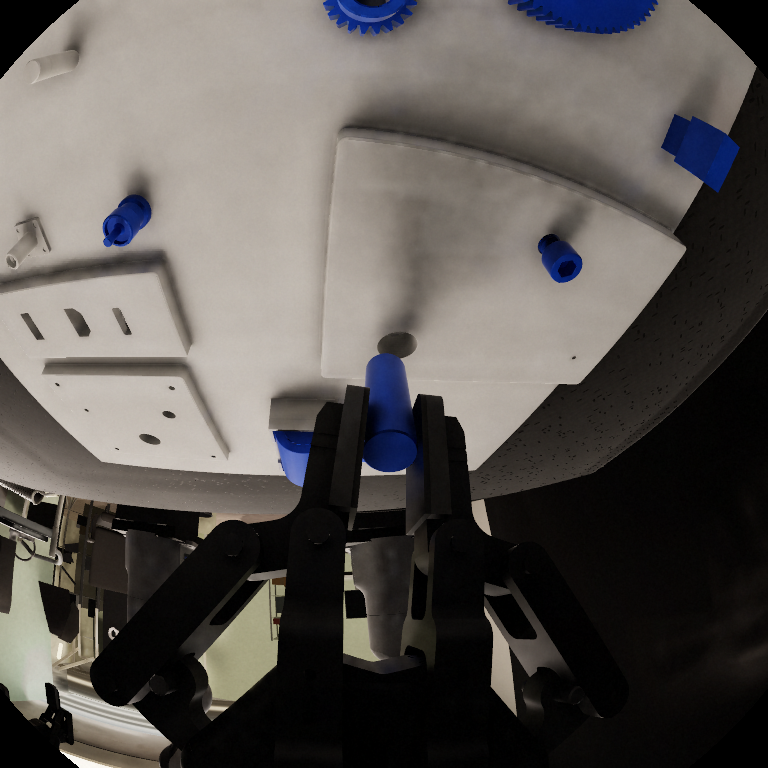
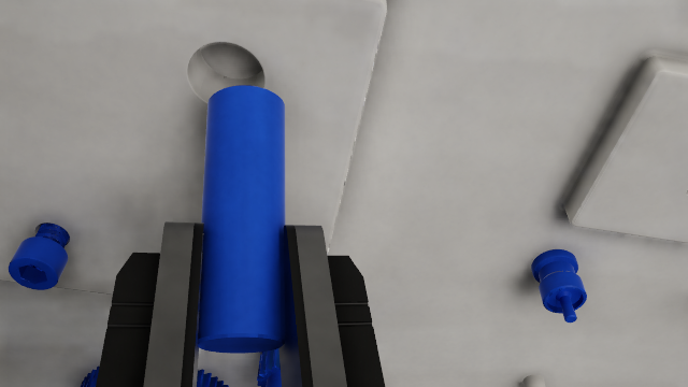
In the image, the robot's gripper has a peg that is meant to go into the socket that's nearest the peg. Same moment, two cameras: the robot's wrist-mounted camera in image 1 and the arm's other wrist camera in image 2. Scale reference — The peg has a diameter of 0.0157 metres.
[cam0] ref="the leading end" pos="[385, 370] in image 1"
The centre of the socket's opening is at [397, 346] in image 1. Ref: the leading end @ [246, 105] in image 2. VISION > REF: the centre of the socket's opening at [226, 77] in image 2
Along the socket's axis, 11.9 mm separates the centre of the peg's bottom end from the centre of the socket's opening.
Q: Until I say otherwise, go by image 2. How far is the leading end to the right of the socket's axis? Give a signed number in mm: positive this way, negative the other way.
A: 6
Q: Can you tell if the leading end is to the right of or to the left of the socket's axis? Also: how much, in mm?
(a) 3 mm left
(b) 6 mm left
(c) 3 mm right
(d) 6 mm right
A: d
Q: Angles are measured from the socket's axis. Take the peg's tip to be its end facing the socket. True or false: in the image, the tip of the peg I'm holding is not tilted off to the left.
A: False
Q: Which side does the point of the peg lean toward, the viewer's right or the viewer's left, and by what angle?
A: The viewer's left, 11°
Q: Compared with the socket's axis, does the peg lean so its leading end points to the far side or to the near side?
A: Near side
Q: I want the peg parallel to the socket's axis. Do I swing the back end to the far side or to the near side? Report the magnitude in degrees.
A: 23° to the near side
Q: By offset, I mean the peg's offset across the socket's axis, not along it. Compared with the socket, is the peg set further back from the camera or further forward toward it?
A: Further forward
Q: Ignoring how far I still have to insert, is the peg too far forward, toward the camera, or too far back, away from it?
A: It's too far forward.
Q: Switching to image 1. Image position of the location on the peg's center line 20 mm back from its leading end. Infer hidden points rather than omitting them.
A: [387, 397]
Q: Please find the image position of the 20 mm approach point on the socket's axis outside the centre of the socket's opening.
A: [403, 385]
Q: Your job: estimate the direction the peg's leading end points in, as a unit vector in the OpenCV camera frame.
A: [-0.02, -0.49, 0.87]
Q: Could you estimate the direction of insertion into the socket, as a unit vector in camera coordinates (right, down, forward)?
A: [-0.09, -0.81, 0.57]
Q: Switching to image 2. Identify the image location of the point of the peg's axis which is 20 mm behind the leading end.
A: [244, 193]
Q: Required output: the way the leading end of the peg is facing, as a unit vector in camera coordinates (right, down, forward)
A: [-0.04, -0.91, 0.41]
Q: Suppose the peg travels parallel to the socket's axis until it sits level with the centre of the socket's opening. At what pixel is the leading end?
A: [253, 75]
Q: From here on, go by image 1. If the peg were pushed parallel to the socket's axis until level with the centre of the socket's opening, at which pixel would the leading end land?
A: [382, 348]
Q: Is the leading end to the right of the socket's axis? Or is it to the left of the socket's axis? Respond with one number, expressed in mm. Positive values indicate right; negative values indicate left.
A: -6
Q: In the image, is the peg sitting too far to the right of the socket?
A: No
